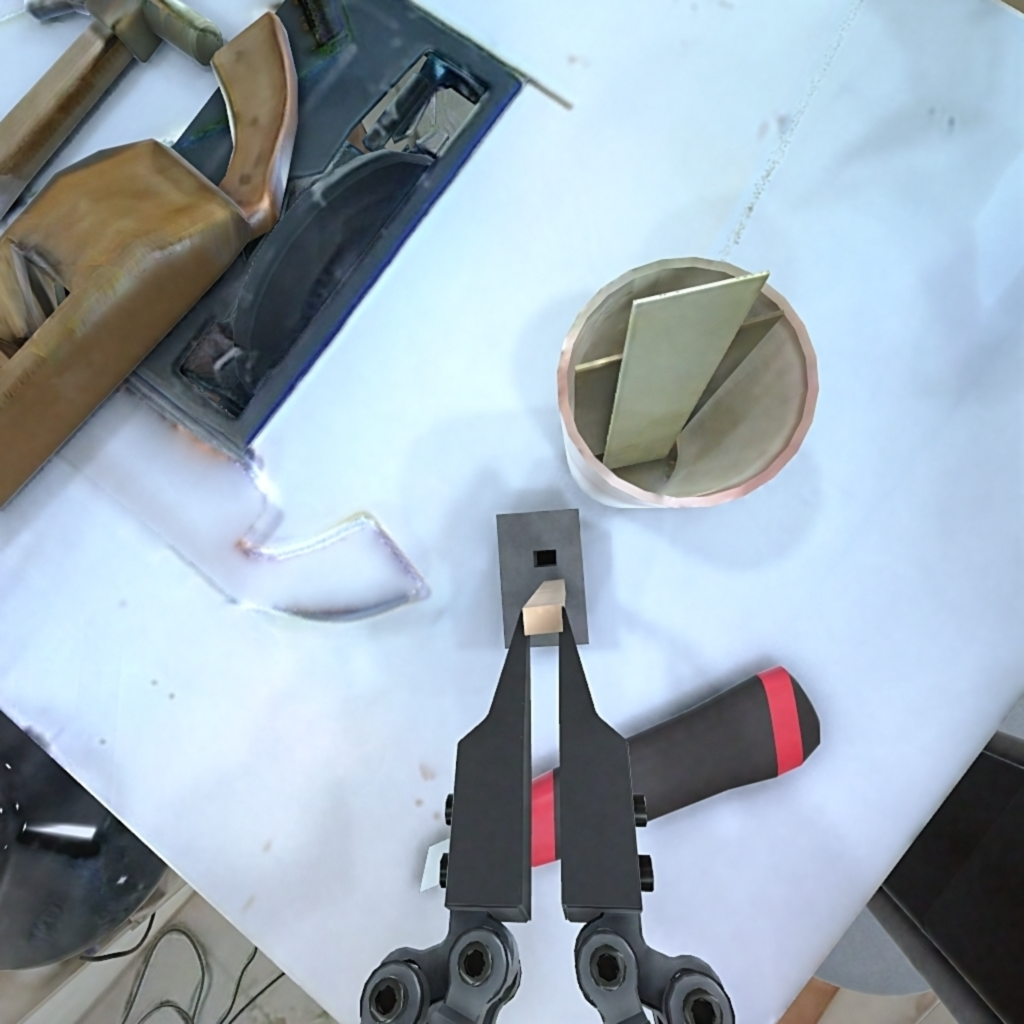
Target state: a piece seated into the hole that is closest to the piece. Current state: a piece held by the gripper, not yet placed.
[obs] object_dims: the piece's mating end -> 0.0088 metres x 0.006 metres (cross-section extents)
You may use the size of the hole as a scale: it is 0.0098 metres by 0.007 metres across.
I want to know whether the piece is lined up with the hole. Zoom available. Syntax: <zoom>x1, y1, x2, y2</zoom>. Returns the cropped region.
<zoom>500, 530, 610, 640</zoom>
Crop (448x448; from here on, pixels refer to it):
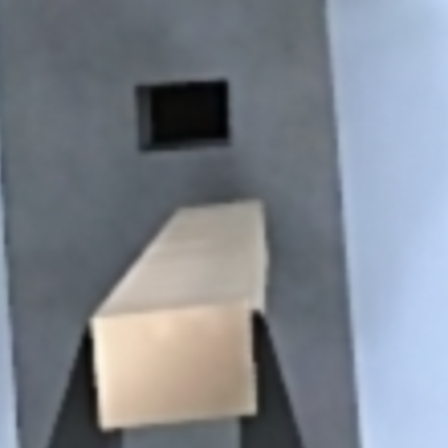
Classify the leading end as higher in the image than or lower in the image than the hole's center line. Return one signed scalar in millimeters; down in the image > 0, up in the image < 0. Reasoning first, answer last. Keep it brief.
Leading end at [223, 233], hole at [182, 115]
Gap along the axis ≈ 3.6 mm
Pushed straight in, it lands at [223, 231]
Its miss has a component of 115.4 px down in the image
Scale that way ≈ 9.67 px/mm
Offset = 115.4 / 9.67 = 11.9 mm
=> 11.9
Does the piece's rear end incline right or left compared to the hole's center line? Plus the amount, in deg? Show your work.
Leading end at [223, 233]
50 mm back along its center line: [206, 273]
If it were straight, that would be at [219, 273]
The difference has a component of 12.9 px left
At about 12.42 px/mm, that's 12.9 / 12.42 = 1.0 mm
Its rear end leans asin(1.0 / 50) = 1° that way, so its leading end points right
=> 1 degree left
